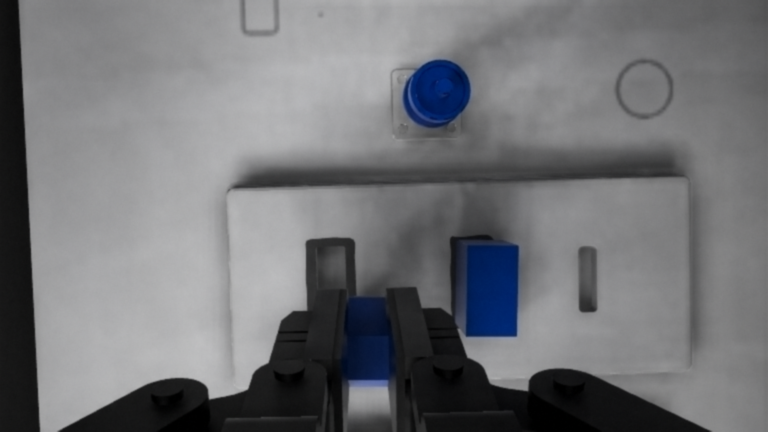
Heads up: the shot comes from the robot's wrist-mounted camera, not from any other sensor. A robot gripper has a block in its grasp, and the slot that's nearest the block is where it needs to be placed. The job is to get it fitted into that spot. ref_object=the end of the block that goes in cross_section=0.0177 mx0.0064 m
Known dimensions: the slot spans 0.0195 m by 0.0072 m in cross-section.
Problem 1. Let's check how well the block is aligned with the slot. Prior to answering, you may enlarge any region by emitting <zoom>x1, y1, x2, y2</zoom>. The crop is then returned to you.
<zoom>220, 162, 490, 432</zoom>
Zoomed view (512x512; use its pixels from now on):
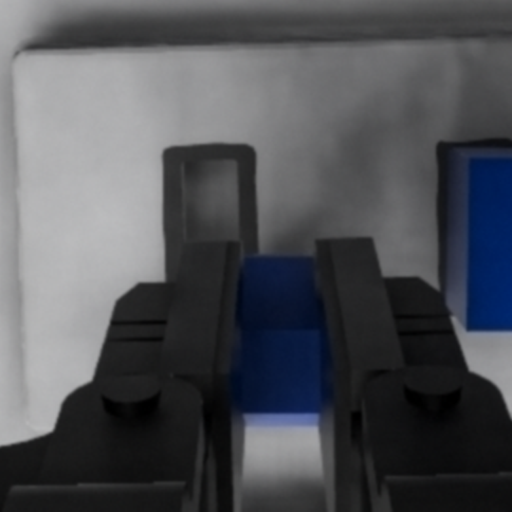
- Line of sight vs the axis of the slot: 8°
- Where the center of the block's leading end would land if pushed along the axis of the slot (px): (278, 318)
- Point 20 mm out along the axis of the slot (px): (208, 259)
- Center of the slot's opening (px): (211, 234)
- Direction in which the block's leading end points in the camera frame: [-0.03, -0.05, 1.00]

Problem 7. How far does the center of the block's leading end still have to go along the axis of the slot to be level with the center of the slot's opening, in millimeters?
Hard to tell when looking along the axis: about 0 to 7 mm. A side view would settle it.
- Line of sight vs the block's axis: 12°

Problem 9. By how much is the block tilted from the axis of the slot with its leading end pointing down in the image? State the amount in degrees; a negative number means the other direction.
0

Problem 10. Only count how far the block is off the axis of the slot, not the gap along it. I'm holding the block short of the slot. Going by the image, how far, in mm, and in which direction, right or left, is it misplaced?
8.7 mm, right

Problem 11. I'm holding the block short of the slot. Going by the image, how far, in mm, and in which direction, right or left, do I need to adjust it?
8.7 mm, left
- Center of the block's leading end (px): (278, 321)
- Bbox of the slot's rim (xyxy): [181, 159, 240, 309]
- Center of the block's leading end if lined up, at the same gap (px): (210, 237)

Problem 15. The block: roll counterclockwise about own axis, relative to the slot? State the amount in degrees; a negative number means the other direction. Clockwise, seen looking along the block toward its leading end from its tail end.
-1

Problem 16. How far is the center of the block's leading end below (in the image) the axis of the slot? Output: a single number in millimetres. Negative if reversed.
11.1
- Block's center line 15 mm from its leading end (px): (280, 348)
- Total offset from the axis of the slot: 14.1 mm
